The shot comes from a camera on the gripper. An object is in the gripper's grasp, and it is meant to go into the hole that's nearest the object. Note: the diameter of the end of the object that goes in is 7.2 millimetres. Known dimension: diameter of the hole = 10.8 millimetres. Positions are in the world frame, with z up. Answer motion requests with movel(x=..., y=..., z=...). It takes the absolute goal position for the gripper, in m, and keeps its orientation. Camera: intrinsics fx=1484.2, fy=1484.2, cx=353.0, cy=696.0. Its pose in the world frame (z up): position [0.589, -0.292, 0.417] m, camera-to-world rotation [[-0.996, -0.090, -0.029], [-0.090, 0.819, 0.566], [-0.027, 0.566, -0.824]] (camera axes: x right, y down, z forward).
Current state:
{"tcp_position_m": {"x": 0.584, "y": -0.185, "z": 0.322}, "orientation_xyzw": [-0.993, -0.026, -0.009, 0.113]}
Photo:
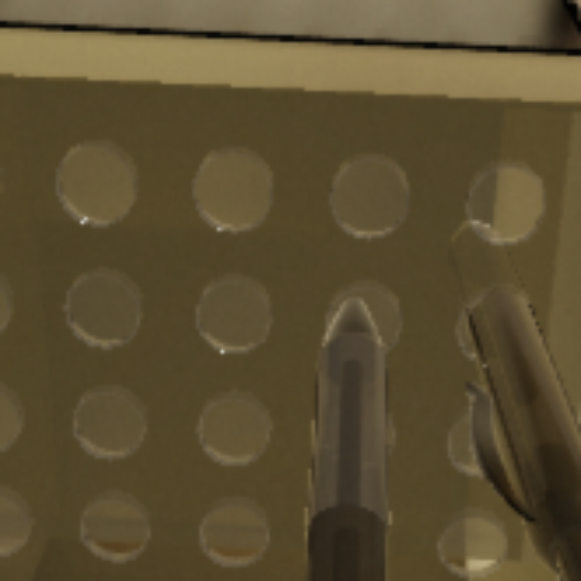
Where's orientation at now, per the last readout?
[-0.993, -0.026, -0.009, 0.113]
